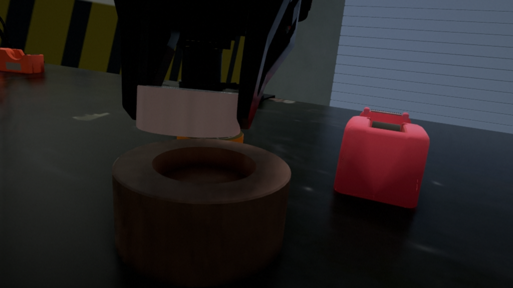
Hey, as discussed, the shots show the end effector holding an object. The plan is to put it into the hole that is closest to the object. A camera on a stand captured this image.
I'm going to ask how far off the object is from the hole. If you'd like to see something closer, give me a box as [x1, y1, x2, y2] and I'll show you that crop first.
[70, 50, 290, 270]
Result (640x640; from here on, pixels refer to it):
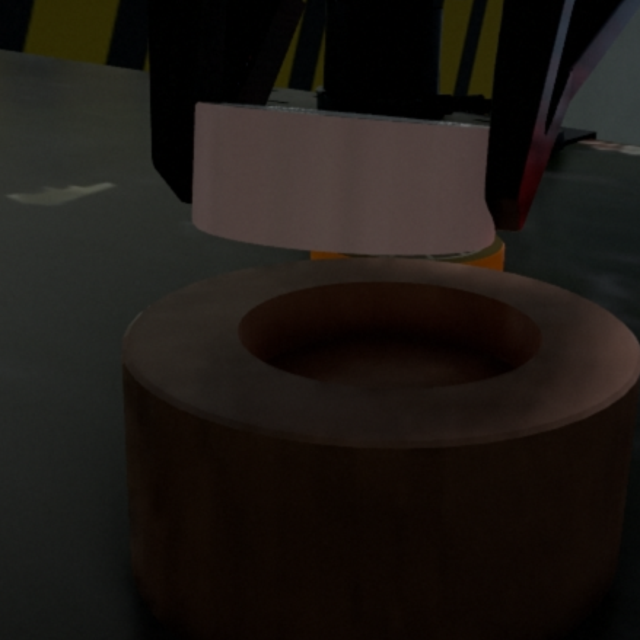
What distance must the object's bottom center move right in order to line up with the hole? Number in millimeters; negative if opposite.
7.4
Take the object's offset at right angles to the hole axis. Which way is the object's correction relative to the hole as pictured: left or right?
Right
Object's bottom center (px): [347, 230]
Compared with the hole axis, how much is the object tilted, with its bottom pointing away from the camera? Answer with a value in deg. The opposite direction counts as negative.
-7
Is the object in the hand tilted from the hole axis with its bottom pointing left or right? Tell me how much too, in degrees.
2° left
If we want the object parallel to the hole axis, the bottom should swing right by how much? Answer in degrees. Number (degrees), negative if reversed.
2
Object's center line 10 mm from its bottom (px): [351, 164]
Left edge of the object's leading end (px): [194, 220]
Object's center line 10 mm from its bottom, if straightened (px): [349, 165]
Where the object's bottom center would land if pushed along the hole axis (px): [345, 320]
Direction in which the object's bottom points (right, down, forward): [-0.09, 0.98, 0.16]
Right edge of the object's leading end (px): [493, 240]
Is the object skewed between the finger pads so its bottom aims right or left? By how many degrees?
0°
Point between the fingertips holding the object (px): [342, 199]
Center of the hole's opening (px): [393, 327]
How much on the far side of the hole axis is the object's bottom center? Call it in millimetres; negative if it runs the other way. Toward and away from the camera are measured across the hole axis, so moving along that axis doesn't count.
2.4
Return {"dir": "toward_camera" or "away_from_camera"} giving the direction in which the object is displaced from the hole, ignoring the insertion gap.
{"dir": "away_from_camera"}
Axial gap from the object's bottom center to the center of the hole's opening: 14.4 mm
